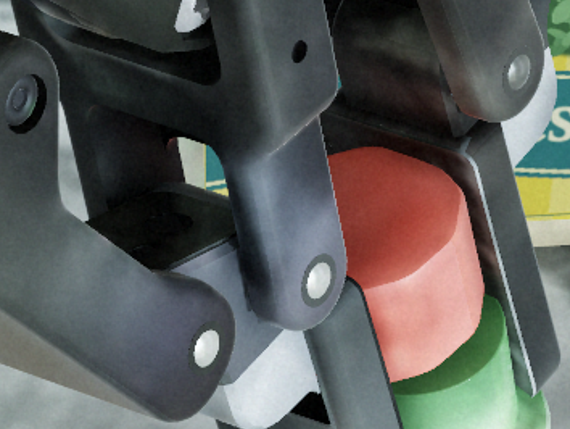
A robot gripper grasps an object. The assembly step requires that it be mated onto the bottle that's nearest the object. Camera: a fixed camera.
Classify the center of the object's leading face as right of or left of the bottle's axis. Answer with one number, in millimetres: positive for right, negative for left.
-4
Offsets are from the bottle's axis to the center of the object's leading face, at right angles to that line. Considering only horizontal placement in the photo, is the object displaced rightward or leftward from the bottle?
It's displaced leftward.
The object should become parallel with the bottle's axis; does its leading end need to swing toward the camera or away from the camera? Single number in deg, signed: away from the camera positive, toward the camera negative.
3
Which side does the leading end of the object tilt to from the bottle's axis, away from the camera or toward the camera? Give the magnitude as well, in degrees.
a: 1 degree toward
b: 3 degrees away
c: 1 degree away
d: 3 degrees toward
d
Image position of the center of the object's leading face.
x=378, y=313
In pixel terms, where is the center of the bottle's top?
x=412, y=328
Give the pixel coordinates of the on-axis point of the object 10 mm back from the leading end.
x=363, y=246
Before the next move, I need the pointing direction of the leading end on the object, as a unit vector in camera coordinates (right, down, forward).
[0.18, 0.70, 0.69]
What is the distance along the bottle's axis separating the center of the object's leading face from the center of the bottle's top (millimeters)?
2
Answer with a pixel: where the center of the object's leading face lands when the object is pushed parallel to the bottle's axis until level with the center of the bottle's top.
x=379, y=329
